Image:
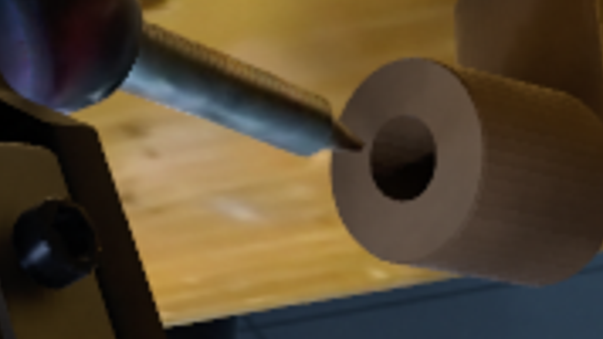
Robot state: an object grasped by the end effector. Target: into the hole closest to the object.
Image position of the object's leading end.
[361, 146]

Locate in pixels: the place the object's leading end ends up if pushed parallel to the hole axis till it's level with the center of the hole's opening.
[376, 149]

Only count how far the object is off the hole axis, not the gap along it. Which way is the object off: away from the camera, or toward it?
away

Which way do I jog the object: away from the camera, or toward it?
toward

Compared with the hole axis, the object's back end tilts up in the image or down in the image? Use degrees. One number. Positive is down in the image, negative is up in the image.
-6

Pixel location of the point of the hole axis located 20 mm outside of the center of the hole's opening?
[259, 128]

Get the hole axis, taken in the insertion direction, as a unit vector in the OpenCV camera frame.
[0.83, 0.23, 0.50]

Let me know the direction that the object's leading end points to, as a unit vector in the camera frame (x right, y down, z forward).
[0.76, 0.34, 0.55]

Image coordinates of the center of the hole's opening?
[402, 158]

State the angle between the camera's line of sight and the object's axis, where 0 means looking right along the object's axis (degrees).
41°

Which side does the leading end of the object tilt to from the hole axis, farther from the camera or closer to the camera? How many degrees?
Farther, 5°

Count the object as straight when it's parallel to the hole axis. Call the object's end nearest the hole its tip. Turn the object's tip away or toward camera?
toward

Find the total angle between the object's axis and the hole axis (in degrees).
8°
